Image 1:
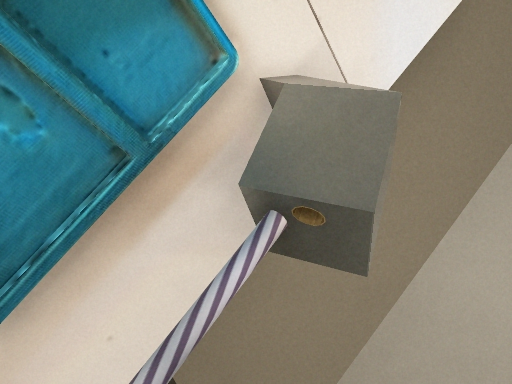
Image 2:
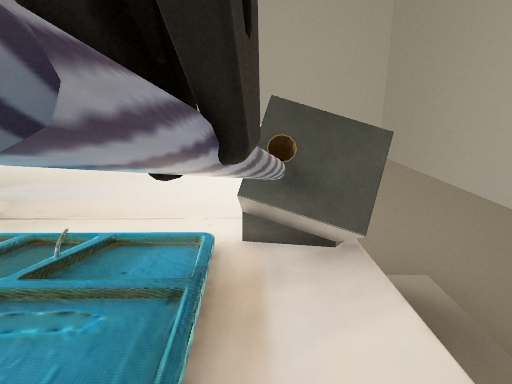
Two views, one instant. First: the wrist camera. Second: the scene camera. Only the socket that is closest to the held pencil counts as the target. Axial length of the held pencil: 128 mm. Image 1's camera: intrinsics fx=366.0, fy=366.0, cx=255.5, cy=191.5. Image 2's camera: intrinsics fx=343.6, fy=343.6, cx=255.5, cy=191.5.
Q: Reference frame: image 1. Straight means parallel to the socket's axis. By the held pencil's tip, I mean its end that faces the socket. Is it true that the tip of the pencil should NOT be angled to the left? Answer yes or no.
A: no
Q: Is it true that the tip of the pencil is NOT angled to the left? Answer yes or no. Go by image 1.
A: yes
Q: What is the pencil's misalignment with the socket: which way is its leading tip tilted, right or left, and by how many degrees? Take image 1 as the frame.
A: Right, 15 degrees
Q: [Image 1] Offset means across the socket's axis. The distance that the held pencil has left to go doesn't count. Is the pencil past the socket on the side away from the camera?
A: Yes
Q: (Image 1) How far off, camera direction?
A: 2.6 mm too far from the camera.
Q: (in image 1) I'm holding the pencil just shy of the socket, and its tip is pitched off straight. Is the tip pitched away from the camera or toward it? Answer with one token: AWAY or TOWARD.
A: AWAY
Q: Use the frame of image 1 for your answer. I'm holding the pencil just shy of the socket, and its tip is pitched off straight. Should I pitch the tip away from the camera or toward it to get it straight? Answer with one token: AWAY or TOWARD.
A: TOWARD
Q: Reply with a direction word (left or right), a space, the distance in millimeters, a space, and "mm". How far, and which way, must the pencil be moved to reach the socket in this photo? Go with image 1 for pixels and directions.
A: right 8.5 mm
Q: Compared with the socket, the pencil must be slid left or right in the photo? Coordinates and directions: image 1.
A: Right
